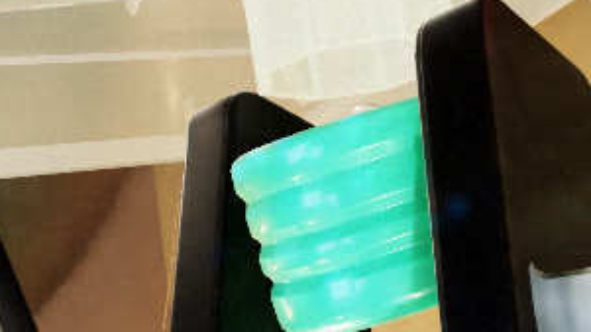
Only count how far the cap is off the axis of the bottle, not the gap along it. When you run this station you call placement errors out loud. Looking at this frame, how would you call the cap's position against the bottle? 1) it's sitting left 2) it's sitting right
1
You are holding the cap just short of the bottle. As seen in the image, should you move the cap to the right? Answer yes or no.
Yes
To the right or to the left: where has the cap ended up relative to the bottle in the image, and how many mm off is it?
To the left, 0.8 mm
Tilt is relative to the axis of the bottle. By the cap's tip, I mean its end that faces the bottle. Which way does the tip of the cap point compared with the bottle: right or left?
Left
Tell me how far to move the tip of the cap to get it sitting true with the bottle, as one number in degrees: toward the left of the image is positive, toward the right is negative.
-7°
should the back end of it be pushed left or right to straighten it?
left
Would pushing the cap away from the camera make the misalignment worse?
Yes
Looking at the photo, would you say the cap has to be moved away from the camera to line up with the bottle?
No
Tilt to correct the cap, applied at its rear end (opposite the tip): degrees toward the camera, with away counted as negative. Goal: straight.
9°
